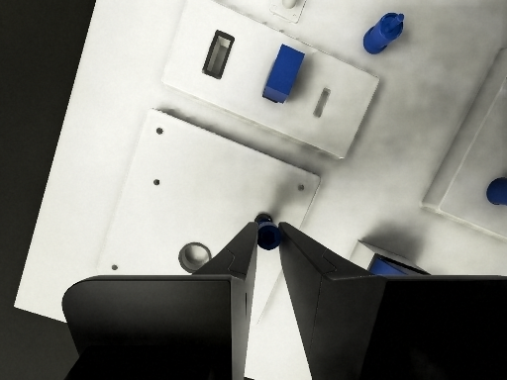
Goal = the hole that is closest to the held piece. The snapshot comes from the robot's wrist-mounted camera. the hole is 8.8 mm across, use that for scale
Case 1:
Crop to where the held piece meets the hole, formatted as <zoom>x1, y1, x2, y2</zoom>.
<zoom>220, 190, 320, 290</zoom>
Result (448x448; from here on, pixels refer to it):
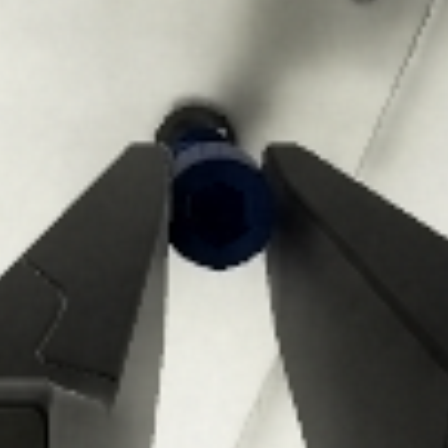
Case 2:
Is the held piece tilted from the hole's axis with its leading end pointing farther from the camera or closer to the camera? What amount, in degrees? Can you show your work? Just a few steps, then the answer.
Leading end at (202, 154)
20 mm back along its center line: (213, 193)
If it were straight, that would be at (217, 207)
The difference has a component of 14.0 px closer to the camera
At about 8.08 px/mm, that's 14.0 / 8.08 = 1.7 mm
Its back end leans asin(1.7 / 20) = 5° that way, so its leading end points farther from the camera
Answer: 5° farther
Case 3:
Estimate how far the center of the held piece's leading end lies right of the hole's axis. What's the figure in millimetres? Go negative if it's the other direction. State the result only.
0.5
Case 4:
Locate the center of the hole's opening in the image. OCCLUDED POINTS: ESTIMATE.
(195, 146)
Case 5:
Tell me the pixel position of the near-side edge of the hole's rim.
(187, 117)
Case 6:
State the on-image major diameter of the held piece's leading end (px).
59
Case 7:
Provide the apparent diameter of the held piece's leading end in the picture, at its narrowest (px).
57
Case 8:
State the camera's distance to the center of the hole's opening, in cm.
13.2 cm
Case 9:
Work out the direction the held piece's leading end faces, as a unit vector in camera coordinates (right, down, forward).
[-0.01, -0.06, 1.00]
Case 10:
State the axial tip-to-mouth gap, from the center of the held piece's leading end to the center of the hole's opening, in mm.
0.9
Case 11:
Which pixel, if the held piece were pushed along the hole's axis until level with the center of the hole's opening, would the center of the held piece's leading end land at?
(201, 152)
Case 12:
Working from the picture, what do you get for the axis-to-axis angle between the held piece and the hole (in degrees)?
5
